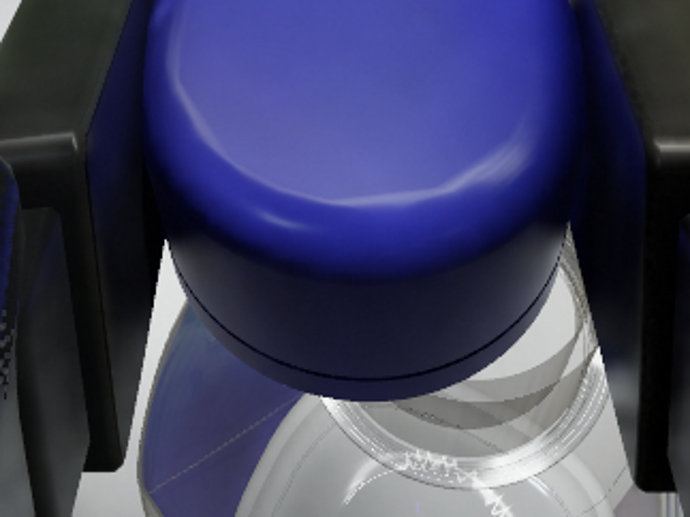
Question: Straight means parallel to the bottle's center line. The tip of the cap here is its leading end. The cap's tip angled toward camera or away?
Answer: toward

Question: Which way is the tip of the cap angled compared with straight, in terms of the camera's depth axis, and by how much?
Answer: Toward the camera, 8°

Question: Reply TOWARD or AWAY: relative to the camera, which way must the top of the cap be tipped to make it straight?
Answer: TOWARD

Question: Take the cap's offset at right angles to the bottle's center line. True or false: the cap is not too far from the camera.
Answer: True

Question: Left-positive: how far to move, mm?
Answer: -8.6 mm

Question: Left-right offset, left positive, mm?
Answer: 8.6 mm
